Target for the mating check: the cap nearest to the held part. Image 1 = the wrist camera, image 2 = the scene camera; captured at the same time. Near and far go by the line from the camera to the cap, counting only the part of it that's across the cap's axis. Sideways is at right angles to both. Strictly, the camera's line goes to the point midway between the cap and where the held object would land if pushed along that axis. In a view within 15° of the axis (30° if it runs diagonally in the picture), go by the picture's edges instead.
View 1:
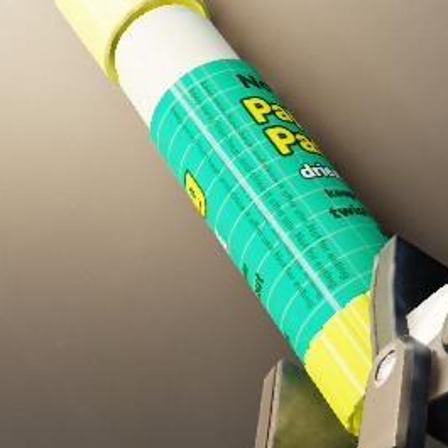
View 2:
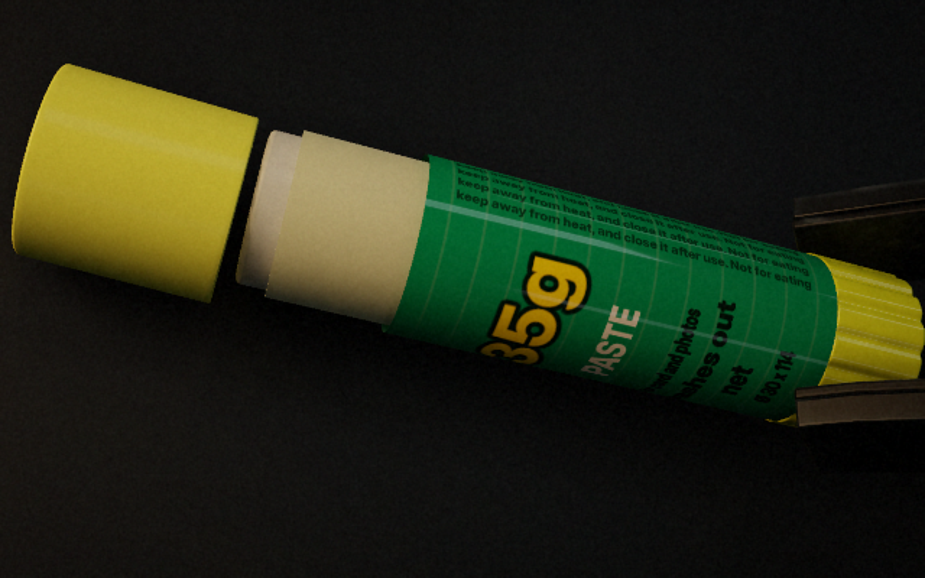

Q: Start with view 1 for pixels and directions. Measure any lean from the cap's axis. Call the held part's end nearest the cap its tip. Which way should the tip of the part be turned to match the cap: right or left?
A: Left
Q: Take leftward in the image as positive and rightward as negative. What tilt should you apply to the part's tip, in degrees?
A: 2°
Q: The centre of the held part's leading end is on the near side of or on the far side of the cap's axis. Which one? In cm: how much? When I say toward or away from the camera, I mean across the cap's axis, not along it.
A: 0.19 cm to the near side
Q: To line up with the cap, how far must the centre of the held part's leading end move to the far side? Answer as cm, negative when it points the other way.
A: 0.19
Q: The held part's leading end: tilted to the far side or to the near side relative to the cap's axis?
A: far side
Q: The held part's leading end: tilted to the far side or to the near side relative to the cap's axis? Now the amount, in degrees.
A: 3 degrees to the far side
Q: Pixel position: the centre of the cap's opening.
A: (158, 42)
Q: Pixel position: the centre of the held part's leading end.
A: (159, 45)
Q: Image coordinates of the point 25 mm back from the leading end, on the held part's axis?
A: (207, 110)
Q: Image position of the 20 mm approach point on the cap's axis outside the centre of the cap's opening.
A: (199, 94)
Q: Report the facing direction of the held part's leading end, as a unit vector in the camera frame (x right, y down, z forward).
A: [-0.51, -0.72, 0.47]
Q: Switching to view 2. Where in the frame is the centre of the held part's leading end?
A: (252, 206)
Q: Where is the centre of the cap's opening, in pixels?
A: (234, 211)
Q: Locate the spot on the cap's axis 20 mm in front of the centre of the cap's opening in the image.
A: (356, 244)
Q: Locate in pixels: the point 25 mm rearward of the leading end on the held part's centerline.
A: (406, 243)
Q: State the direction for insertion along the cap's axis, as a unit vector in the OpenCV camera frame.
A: [-0.94, -0.25, -0.23]
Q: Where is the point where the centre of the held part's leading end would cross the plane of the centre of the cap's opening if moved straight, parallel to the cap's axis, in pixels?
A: (237, 201)
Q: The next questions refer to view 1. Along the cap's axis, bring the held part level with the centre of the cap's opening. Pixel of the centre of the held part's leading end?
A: (154, 39)
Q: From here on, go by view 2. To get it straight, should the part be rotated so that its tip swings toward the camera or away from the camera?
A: Toward the camera
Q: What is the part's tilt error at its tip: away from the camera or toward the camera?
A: The tip is off by 3° away from the camera.
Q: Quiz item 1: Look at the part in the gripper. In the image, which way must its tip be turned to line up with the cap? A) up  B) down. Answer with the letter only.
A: A
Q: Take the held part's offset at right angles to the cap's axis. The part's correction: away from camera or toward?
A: Away from the camera.
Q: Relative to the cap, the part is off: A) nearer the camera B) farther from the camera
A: A
